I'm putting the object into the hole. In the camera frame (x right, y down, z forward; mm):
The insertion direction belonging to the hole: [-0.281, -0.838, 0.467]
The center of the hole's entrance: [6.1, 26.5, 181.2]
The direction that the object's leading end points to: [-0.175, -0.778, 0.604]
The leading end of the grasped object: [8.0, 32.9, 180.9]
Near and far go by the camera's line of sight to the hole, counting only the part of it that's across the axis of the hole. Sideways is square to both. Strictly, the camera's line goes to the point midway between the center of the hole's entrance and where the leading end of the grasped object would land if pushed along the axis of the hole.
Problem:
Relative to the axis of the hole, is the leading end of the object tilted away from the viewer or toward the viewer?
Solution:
away
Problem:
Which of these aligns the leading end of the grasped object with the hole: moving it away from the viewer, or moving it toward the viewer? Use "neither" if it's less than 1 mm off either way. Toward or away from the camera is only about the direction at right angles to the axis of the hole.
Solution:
toward
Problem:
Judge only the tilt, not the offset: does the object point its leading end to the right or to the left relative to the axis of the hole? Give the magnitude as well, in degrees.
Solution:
right, 5°
